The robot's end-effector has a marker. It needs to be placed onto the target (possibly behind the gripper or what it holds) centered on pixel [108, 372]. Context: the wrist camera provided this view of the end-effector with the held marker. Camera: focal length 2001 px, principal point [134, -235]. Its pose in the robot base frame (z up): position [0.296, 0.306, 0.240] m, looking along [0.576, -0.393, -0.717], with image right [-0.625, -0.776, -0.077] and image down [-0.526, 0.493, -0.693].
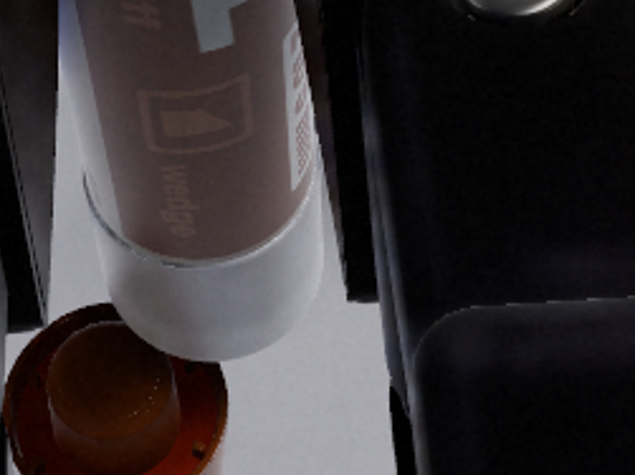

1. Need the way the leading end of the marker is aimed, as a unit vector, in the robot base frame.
[0.04, -0.05, -1.00]
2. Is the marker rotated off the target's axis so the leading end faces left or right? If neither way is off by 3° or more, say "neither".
neither
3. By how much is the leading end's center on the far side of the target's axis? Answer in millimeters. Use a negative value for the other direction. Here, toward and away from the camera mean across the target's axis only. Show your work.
Leading end at [213, 259], target at [108, 372]
Gap along the axis ≈ 3.8 mm
Pushed straight on, it lands at [215, 282]
Its miss has a component of 73.9 px away from the camera
Scale that way ≈ 11.13 px/mm
Offset = 73.9 / 11.13 = 6.6 mm
Final answer: 6.6
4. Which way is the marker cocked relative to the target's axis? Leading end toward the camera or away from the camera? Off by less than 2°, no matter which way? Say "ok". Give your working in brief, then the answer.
If it were straight, the marker would be seen about 30° from end-on
It's seen about 26° from end-on
Its upper end leans 30 - 26 = 4° toward the camera, so its leading end points away from the camera
Final answer: Away
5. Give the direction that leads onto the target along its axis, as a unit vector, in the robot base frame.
[0.00, 0.00, -1.00]
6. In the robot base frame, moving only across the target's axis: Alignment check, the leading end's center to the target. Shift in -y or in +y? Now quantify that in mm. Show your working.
Move right ≈ -9.7 mm, along [-0.53, -0.85, 0.00]
Move away from the camera ≈ -6.6 mm, along [0.85, -0.53, 0.00]
y: -9.7 × -0.85 + -6.6 × -0.53 = 11.7 mm
Final answer: +y, 11.7 mm
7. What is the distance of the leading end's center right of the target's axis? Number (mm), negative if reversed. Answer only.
9.7
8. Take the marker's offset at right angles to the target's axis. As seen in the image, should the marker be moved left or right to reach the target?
Left
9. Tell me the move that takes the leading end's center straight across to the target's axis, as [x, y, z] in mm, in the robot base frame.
[-0.4, 11.7, 0.0]
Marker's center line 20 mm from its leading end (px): [196, 136]
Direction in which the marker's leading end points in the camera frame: [0.09, 0.64, 0.76]
